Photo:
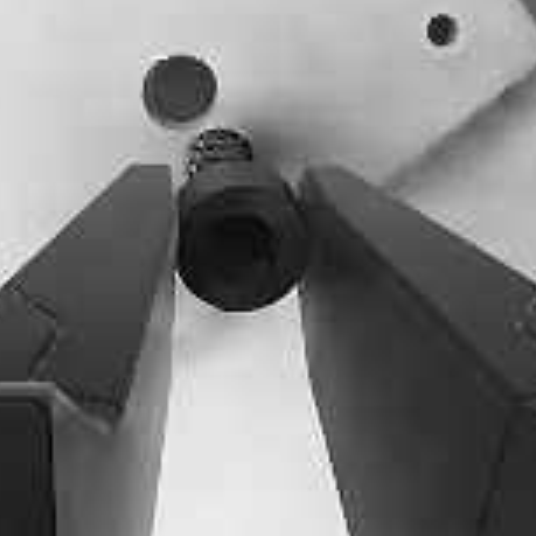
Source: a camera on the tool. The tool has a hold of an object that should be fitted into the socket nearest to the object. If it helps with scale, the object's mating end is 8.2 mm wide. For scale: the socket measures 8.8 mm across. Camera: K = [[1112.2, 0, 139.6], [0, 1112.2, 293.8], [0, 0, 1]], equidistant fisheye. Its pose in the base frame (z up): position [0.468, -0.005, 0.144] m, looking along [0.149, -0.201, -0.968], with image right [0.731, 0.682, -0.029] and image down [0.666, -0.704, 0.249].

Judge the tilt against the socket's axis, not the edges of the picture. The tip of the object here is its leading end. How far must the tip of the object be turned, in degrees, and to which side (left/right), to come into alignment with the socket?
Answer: 3 degrees, right
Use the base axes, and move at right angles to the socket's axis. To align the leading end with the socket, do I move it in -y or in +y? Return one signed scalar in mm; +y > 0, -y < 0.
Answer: 2.8
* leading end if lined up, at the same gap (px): (181, 93)
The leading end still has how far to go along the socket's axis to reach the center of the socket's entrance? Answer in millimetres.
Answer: Can't tell exactly when looking along the axis: about 0 to 12 mm. A side view would help.
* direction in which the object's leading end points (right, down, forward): [-0.02, -0.41, 0.91]
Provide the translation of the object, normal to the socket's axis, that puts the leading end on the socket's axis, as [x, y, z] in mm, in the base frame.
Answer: [-8.5, 2.8, 0.0]
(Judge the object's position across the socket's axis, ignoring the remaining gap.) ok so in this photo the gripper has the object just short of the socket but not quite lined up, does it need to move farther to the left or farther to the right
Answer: farther to the left
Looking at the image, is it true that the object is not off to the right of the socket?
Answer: No
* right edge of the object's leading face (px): (254, 160)
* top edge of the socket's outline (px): (181, 54)
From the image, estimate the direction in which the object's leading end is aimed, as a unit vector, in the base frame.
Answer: [-0.15, 0.09, -0.99]
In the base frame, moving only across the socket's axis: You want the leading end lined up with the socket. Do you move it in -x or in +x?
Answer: -x
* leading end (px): (218, 161)
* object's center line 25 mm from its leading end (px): (239, 239)
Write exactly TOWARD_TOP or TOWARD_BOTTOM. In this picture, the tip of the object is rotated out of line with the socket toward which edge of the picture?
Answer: TOWARD_TOP
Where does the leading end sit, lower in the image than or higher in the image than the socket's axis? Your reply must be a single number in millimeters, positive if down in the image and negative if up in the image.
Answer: 7.8
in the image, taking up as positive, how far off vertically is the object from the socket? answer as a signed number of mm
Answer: -7.8 mm
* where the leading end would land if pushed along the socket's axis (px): (217, 159)
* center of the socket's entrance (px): (181, 92)
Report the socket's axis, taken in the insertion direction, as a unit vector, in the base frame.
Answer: [0.00, 0.00, -1.00]
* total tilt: 10°
